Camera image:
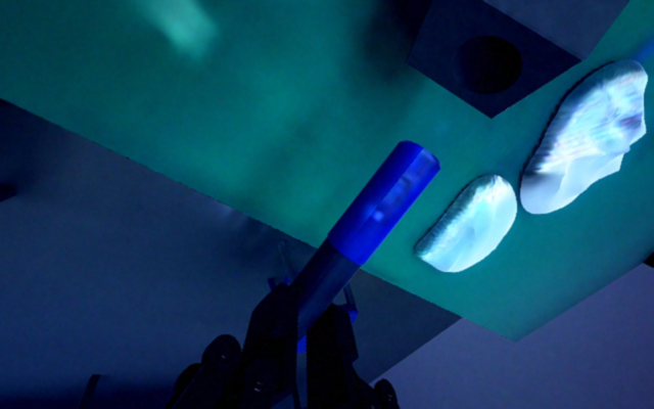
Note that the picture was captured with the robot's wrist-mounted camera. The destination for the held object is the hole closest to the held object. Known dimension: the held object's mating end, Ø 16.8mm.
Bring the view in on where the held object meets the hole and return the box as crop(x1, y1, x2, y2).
crop(280, 0, 620, 340)
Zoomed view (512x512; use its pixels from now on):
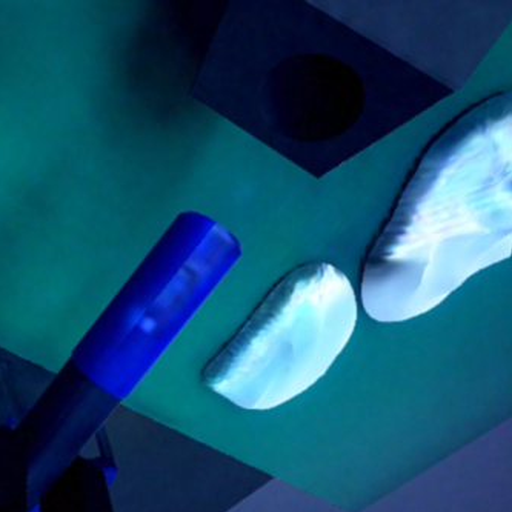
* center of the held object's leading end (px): [211, 230]
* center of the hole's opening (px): [305, 102]
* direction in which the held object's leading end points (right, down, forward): [0.58, -0.79, -0.18]
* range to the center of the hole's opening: 9.4 cm
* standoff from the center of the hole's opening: 31.6 mm
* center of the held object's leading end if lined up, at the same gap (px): [216, 221]
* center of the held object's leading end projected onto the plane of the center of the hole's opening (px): [295, 118]
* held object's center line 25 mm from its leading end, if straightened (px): [145, 319]
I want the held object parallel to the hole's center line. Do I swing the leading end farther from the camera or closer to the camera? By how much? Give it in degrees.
10° farther
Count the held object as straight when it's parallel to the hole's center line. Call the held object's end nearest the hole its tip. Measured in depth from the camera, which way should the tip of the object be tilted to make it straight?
Away from the camera
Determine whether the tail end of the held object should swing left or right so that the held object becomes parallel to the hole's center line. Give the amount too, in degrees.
1° right
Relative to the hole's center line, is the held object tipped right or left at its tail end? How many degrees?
1° left
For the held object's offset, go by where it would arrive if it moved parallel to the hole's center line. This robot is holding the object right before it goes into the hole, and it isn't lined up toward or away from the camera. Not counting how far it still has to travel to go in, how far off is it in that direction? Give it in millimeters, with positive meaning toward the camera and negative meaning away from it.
-4.5 mm
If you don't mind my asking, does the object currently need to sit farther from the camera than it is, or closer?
closer
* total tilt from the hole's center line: 10°
